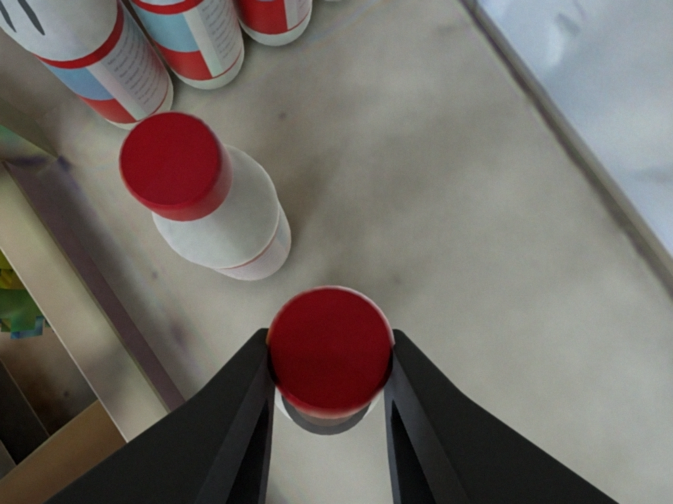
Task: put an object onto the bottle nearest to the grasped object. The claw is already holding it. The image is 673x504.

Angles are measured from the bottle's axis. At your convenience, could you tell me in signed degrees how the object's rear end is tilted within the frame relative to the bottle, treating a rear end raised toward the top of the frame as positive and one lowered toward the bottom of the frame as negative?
+12°
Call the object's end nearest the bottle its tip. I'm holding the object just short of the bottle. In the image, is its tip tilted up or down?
Down
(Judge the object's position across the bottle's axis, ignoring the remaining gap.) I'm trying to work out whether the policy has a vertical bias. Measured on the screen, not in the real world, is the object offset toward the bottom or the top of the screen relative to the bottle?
Top
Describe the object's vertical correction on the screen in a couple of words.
Move it down
